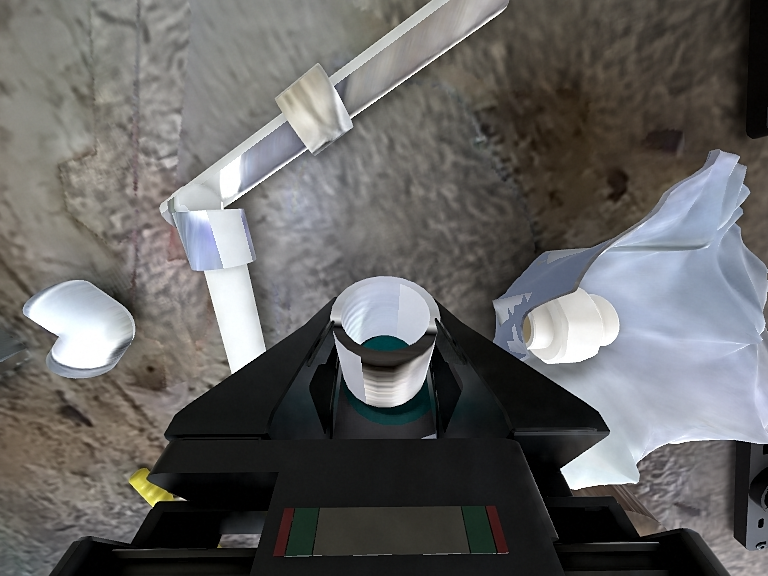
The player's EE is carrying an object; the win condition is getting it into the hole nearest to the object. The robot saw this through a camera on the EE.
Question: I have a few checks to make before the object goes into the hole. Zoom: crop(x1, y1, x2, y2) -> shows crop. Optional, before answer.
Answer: crop(310, 310, 470, 470)
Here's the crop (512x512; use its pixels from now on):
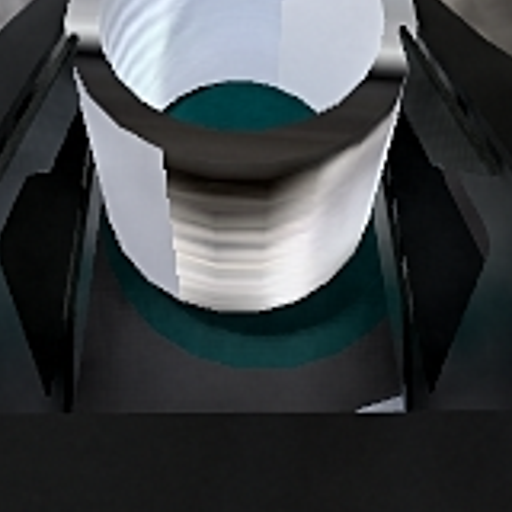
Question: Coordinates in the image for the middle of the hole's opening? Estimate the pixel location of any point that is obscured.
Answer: [261, 190]
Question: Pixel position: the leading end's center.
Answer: [238, 171]
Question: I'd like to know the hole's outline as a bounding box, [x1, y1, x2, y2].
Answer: [126, 77, 398, 336]
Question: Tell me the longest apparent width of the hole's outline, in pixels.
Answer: 272
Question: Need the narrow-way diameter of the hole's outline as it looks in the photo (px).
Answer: 258
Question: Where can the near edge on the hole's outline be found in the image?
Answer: [274, 336]
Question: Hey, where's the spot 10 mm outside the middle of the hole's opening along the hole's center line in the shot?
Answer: [259, 161]
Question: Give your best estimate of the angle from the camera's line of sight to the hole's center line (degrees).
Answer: 27
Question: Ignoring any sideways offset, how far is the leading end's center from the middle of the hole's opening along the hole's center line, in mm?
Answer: 7 mm
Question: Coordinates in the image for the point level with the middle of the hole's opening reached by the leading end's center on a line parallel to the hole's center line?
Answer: [240, 190]
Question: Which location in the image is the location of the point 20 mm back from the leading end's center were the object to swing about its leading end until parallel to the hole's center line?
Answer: [232, 104]
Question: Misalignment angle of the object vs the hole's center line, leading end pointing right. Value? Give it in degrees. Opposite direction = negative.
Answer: -3
